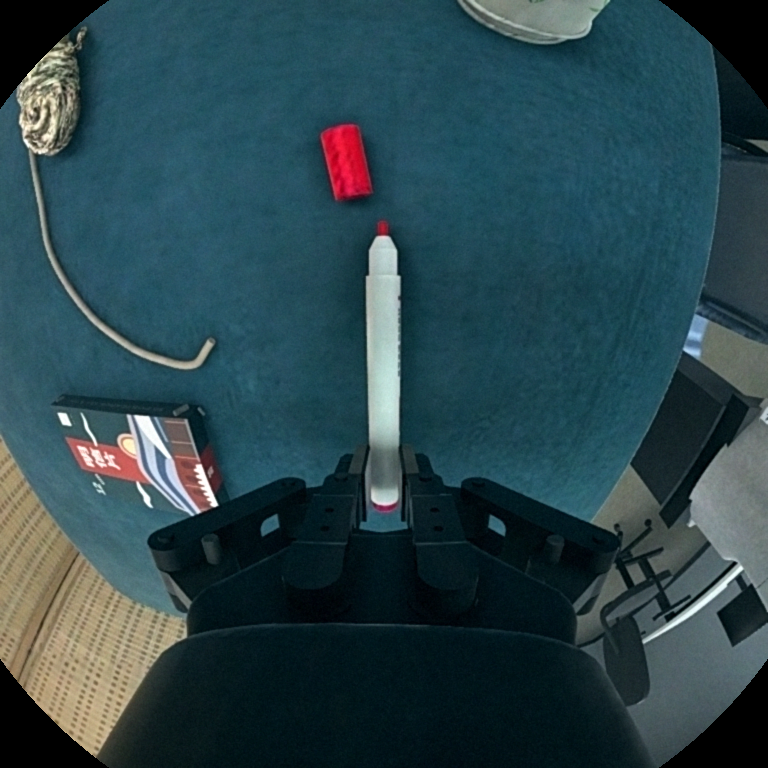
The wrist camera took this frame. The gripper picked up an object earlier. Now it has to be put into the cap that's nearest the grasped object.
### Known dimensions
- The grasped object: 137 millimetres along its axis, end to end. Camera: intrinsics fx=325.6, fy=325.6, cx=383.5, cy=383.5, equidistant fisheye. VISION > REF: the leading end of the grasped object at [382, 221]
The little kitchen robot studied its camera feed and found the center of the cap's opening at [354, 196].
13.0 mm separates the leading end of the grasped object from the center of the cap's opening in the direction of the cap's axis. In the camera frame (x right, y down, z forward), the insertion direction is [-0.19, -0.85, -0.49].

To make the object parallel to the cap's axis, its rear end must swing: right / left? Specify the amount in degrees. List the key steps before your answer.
Leading end at [382, 221]
50 mm back along its center line: [383, 336]
If it were straight, that would be at [403, 327]
The difference has a component of 21.2 px left
At about 2.23 px/mm, that's 21.2 / 2.23 = 9.5 mm
Its rear end leans asin(9.5 / 50) = 11° that way, so its leading end points right
Final answer: 11° right
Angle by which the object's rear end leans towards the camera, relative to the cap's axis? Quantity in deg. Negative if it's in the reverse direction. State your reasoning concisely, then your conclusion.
If it were straight, the object would be seen about 91° from end-on
It's seen about 76° from end-on
Its rear end leans 91 - 76 = 15° towards the camera, so its leading end points away from the camera
Final answer: +15
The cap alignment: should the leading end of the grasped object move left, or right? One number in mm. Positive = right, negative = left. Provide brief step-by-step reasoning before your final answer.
Leading end at [382, 221], cap at [354, 196]
Gap along the axis ≈ 13.0 mm
Pushed straight in, it lands at [376, 192]
Its miss has a component of 22.8 px right
Scale that way ≈ 2.4 px/mm
Offset = 22.8 / 2.4 = 9.5 mm
Final answer: -9.5
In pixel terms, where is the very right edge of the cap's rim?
[370, 193]
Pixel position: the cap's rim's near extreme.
[353, 195]
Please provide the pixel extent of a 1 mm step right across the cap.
2.4
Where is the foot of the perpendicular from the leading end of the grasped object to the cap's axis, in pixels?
[360, 225]
